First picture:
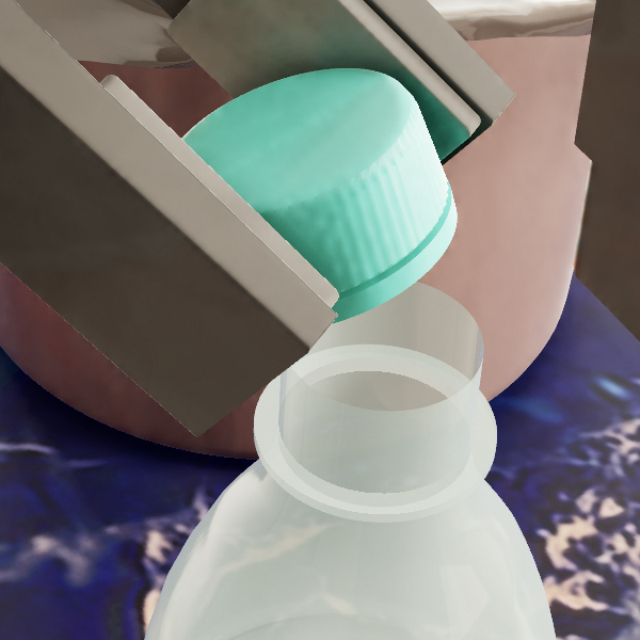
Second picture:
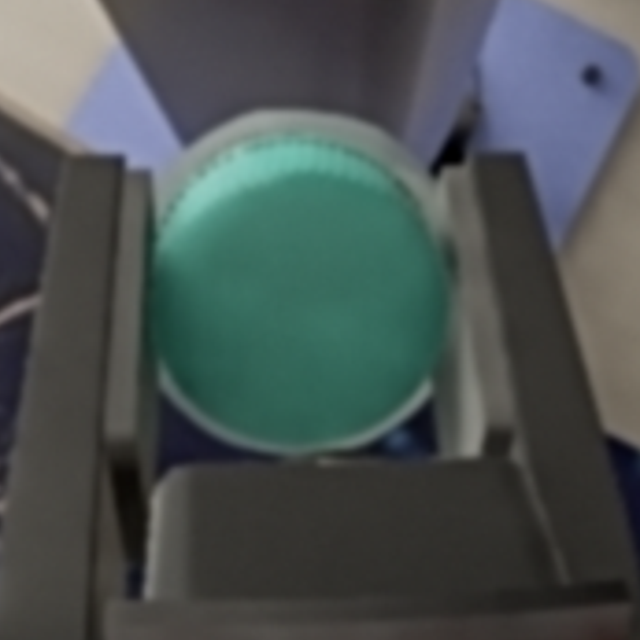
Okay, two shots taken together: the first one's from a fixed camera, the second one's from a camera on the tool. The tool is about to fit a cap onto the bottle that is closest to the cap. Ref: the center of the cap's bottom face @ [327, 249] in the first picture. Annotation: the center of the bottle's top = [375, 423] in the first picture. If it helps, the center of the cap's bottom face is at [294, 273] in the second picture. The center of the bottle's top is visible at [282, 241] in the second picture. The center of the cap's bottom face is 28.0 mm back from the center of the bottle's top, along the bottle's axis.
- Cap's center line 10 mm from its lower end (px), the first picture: [302, 182]
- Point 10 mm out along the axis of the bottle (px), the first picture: [380, 367]
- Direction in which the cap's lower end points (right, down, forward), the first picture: [0.31, 0.77, 0.55]
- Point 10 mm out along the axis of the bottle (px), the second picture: [279, 232]
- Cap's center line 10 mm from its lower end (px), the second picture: [298, 297]
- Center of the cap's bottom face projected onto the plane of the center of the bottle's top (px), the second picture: [301, 294]
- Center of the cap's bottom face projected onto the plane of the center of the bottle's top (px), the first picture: [316, 413]

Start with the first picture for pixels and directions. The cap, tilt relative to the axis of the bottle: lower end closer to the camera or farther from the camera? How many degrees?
6° closer

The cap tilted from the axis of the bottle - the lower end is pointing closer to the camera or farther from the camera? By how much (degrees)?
6° closer

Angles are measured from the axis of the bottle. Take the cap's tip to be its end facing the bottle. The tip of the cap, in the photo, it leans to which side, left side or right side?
right

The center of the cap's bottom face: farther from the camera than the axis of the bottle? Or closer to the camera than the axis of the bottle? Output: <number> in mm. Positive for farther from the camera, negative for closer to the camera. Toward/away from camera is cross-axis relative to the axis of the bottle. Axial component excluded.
1.0

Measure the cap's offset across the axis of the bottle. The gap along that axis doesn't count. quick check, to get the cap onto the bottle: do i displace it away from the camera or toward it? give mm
toward the camera, 1.0 mm
